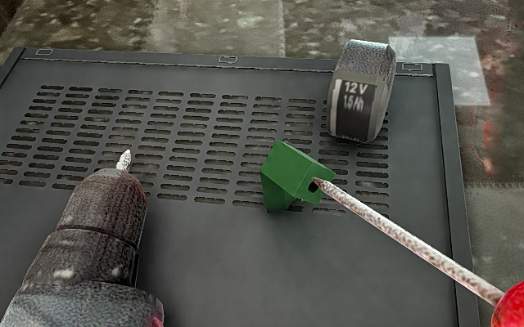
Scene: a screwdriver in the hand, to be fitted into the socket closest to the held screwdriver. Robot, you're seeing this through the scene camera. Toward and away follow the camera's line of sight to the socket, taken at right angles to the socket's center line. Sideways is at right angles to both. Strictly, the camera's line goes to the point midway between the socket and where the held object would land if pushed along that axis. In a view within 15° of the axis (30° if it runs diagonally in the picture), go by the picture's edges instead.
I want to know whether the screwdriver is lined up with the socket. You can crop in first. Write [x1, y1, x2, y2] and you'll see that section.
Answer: [260, 130, 360, 230]
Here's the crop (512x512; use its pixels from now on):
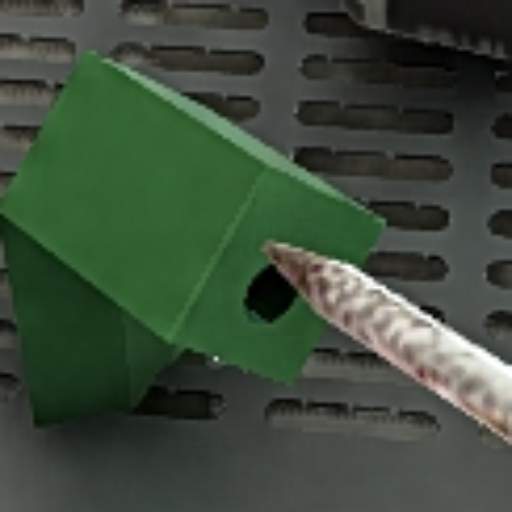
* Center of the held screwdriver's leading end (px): x=267, y=245
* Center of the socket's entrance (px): x=272, y=292
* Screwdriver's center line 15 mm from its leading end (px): x=381, y=320
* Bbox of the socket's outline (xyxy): [244, 260, 299, 324]
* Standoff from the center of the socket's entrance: 4.2 mm
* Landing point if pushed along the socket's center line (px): x=237, y=225

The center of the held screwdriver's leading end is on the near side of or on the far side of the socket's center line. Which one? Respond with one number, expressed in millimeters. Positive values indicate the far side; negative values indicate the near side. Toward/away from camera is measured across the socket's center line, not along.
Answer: -9.2

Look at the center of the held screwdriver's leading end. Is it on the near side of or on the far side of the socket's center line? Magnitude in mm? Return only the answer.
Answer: 9.2 mm to the near side

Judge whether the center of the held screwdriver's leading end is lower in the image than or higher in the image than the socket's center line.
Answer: Higher

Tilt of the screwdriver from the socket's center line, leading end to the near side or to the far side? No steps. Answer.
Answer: Far side

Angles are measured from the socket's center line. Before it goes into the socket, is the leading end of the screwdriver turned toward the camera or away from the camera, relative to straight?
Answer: away
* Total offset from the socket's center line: 9.8 mm
